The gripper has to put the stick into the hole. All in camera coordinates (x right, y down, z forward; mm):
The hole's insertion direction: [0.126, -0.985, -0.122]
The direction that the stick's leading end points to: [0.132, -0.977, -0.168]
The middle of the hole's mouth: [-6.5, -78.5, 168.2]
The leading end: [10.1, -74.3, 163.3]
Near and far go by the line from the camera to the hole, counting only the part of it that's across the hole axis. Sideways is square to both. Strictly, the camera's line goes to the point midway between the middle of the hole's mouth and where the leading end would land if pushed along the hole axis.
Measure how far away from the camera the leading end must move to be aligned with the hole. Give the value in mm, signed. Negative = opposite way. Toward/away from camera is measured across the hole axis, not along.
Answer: 5.9
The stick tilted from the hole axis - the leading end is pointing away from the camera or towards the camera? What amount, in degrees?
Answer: 3° towards
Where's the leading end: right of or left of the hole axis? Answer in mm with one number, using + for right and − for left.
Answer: 16.7
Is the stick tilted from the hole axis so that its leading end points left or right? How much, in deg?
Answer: 0°
